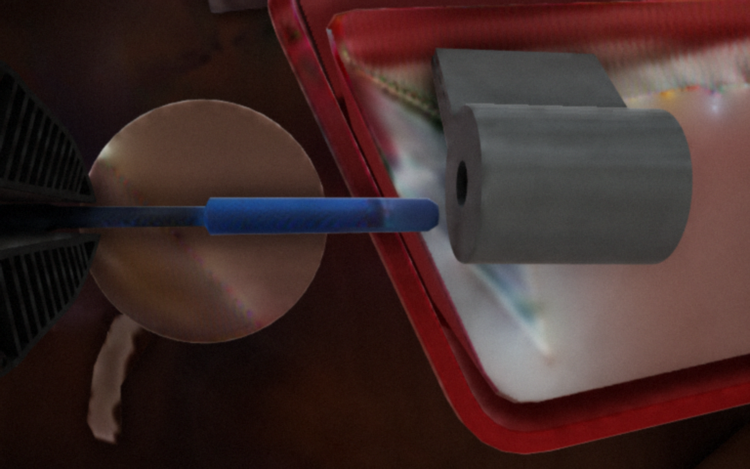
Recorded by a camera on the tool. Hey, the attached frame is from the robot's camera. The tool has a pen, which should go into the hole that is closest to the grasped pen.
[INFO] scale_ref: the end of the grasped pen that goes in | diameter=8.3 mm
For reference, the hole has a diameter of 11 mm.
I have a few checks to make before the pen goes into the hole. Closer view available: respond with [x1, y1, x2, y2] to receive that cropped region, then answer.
[300, 150, 520, 370]
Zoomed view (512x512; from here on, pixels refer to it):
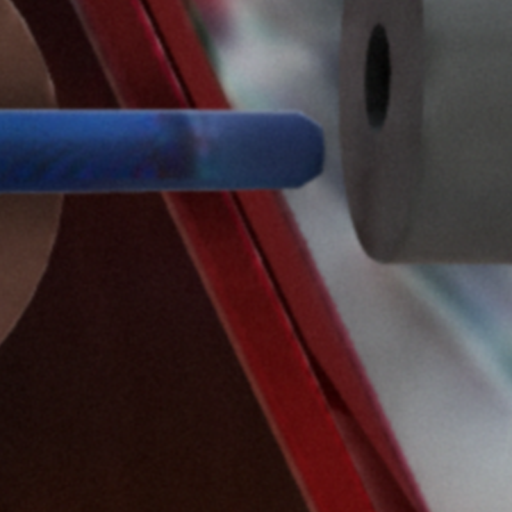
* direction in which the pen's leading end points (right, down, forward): [1.00, -0.01, 0.04]
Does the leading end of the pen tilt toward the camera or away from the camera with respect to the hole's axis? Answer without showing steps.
toward
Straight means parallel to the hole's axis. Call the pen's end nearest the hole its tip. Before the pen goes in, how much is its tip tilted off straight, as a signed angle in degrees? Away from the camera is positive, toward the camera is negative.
-5°
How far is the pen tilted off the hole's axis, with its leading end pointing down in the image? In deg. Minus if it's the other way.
-1
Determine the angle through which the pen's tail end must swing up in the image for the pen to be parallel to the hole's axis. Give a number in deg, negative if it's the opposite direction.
1
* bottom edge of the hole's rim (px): [376, 134]
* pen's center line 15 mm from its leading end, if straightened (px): [174, 148]
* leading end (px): [321, 149]
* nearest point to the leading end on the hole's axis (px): [333, 77]
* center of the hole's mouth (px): [377, 78]
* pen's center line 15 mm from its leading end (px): [173, 150]
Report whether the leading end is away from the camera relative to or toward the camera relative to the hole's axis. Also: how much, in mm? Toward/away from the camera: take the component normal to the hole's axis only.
5.3 mm away
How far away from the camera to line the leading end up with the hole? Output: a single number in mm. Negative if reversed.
-5.3
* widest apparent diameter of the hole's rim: 109 px
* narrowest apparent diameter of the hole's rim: 26 px
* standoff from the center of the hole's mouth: 4.4 mm
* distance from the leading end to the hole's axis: 9.0 mm
